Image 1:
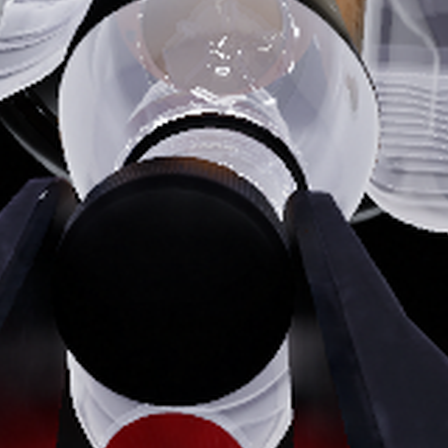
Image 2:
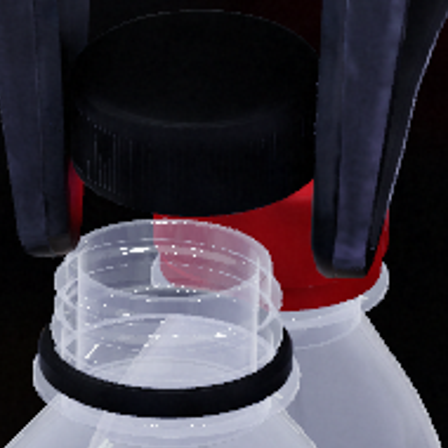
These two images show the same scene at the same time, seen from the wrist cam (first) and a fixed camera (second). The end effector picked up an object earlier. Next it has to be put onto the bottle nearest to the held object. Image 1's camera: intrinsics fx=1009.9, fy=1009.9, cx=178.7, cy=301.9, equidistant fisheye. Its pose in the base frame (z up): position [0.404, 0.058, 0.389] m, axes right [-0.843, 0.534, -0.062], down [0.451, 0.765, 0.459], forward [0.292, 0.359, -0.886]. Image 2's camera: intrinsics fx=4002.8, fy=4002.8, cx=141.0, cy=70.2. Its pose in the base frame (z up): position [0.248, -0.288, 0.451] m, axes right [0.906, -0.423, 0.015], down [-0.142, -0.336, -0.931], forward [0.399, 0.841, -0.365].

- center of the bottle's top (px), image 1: [207, 241]
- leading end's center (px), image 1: [175, 269]
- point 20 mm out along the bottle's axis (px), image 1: [202, 305]
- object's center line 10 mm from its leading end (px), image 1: [172, 294]
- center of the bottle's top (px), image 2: [168, 258]
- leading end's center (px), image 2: [198, 151]
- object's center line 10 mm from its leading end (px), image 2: [196, 77]
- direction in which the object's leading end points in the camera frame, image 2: [0.03, 0.87, 0.49]
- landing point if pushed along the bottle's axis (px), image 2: [196, 269]
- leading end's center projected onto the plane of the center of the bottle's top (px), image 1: [182, 223]
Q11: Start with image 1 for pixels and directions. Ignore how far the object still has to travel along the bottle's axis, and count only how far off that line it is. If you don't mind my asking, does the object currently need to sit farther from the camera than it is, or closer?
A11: farther
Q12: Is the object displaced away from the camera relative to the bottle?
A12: No
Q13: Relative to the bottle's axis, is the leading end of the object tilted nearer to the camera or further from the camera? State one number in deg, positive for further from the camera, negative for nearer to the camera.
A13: 8
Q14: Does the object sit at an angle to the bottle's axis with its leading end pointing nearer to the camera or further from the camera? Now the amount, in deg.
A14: further, 8°
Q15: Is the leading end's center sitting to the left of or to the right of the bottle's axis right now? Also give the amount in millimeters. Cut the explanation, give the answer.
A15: left, 4 mm
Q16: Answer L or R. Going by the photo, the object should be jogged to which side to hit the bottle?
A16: R
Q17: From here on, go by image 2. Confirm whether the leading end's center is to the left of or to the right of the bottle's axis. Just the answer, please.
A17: right
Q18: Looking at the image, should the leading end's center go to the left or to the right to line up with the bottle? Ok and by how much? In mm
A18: left, 3 mm
